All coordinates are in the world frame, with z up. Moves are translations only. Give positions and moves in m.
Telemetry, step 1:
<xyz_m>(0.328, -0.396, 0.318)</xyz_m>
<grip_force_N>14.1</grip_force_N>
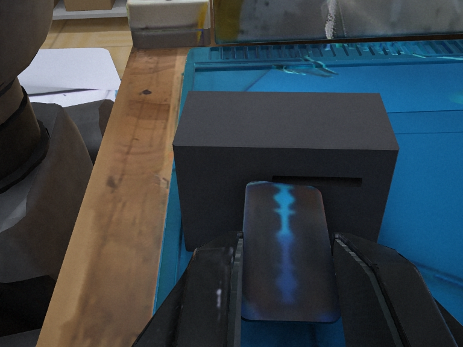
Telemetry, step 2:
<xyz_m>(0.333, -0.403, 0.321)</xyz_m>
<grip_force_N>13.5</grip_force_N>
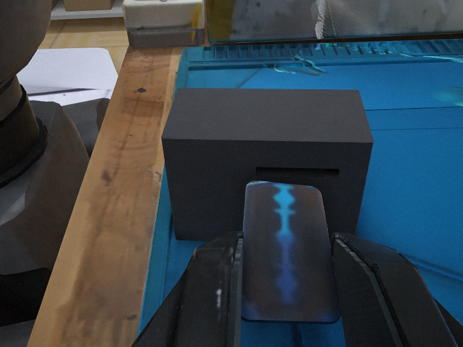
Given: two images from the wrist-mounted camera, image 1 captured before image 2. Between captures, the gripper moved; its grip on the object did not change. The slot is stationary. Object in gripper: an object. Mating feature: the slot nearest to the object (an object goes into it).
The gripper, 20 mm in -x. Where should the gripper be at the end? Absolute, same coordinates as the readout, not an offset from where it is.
(0.313, -0.403, 0.321)
